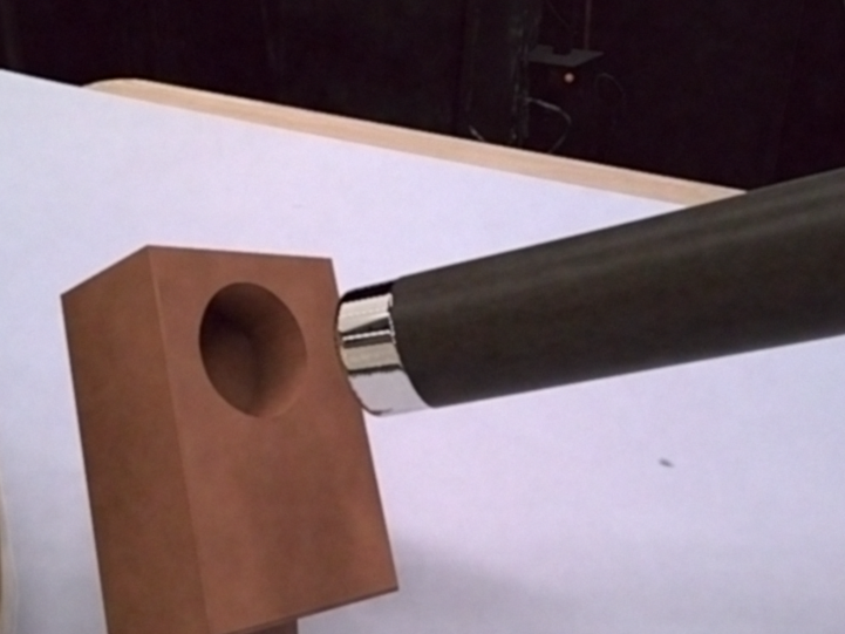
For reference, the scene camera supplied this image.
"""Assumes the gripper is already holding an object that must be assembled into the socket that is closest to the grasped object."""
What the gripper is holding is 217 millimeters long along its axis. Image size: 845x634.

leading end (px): (357, 354)
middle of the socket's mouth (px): (255, 349)
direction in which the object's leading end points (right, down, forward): [-0.91, 0.24, 0.35]
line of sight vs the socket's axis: 43°
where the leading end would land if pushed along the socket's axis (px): (280, 383)
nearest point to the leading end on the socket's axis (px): (331, 317)

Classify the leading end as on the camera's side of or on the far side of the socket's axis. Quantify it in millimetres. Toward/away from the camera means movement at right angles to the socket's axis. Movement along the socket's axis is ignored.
far side, 2 mm

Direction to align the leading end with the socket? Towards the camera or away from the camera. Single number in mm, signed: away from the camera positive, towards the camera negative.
-2

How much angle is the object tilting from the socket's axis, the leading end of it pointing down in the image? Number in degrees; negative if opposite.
-7

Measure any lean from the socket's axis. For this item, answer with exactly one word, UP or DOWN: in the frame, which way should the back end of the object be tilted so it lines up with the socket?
UP

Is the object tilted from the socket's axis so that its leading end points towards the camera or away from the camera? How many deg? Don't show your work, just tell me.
towards, 19°

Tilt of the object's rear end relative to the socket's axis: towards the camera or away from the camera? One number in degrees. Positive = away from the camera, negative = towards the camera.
19
